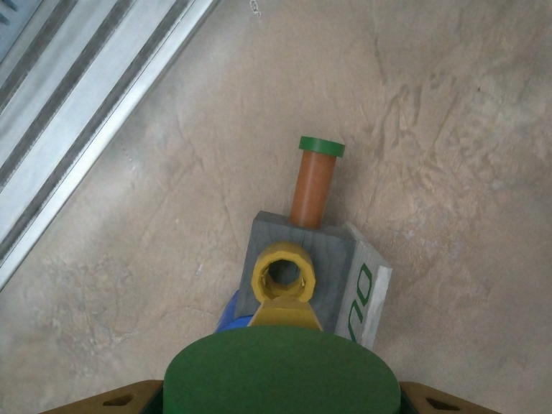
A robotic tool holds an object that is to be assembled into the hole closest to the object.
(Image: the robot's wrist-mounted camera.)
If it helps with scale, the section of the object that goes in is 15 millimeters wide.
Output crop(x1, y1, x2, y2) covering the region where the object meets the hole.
crop(180, 230, 360, 410)
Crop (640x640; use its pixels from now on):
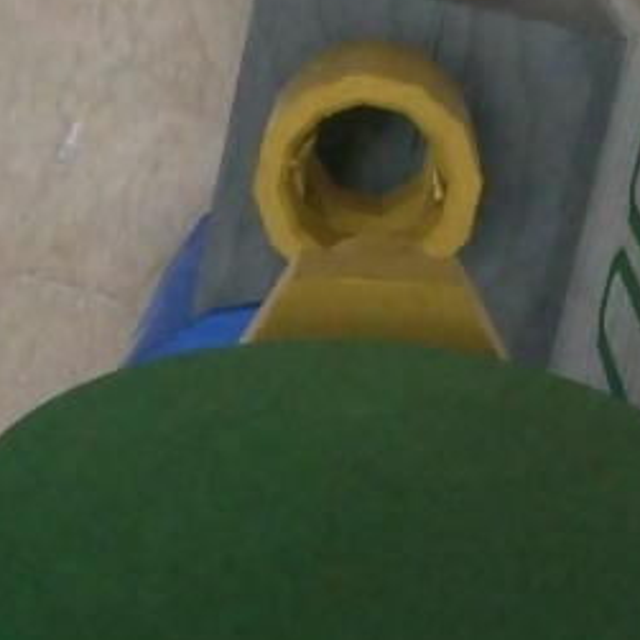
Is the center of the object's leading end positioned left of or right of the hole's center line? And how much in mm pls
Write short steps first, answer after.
Leading end at (377, 297), hole at (366, 186)
Gap along the axis ≈ 35.4 mm
Pushed straight in, it lands at (384, 188)
Its miss has a component of 17.5 px right
Scale that way ≈ 7.7 px/mm
Offset = 17.5 / 7.7 = 2.3 mm
=> right, 2.3 mm
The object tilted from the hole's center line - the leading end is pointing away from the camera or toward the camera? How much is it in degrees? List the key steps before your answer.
If it were straight, the object would be seen about 23° from end-on
It's seen about 20° from end-on
Its back end leans 23 - 20 = 3° toward the camera, so its leading end points away from the camera
=> away, 3°
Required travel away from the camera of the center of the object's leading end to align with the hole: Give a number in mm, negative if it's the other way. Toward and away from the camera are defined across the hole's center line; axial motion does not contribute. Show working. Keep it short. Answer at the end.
Leading end at (377, 297), hole at (366, 186)
Gap along the axis ≈ 35.4 mm
Pushed straight in, it lands at (384, 188)
Its miss has a component of 0.9 px away from the camera
Scale that way ≈ 7.48 px/mm
Offset = 0.9 / 7.48 = 0.1 mm
=> -0.1
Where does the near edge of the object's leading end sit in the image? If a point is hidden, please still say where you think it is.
(383, 229)
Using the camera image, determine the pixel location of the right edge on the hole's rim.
(451, 193)
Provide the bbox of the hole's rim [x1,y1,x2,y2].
[282, 104, 450, 268]
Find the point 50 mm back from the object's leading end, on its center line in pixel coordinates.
(360, 563)
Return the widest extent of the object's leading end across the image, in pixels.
140 px
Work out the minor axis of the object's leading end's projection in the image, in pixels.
135 px
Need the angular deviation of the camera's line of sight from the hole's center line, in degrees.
18°
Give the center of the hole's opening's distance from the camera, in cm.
18.0 cm
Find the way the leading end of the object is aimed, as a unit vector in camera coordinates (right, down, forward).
[0.05, -0.08, 1.00]
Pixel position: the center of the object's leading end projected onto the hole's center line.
(356, 294)
